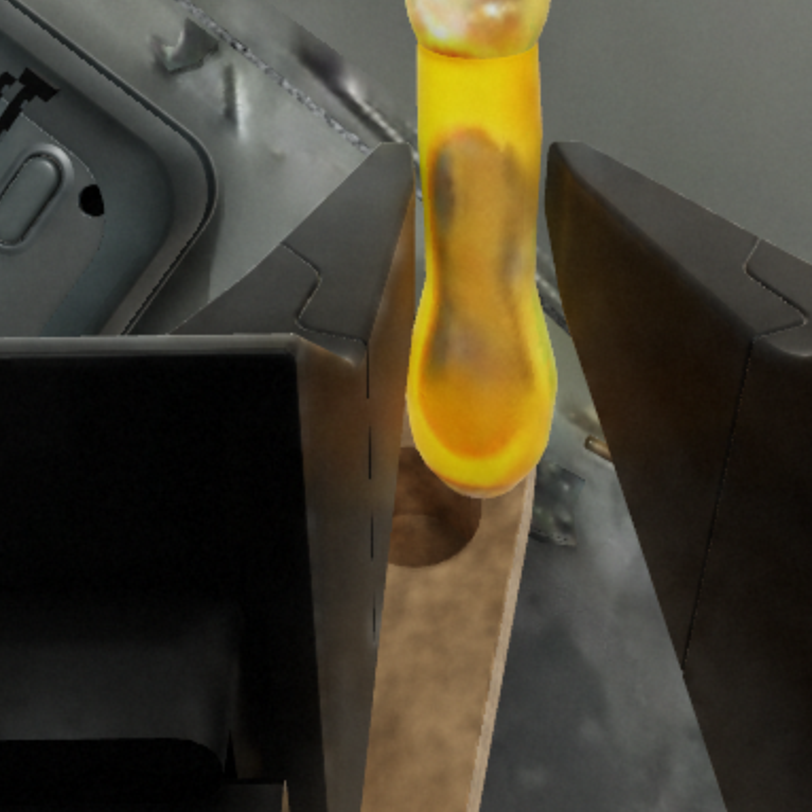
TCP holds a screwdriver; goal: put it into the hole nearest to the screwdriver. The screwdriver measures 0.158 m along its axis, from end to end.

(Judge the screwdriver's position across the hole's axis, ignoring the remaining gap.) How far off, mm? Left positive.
-10.3 mm

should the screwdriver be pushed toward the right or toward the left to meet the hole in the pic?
toward the left

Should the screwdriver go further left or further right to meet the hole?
left

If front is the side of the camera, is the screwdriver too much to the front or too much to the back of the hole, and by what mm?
Too much to the front, 7.9 mm.

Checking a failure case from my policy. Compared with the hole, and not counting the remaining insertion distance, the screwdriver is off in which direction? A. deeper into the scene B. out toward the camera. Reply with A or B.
B

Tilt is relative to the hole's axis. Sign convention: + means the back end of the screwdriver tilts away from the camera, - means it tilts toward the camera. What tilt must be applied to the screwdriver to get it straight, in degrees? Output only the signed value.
-8

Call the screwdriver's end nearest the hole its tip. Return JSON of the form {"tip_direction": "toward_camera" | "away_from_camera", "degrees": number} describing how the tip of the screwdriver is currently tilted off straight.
{"tip_direction": "toward_camera", "degrees": 8}
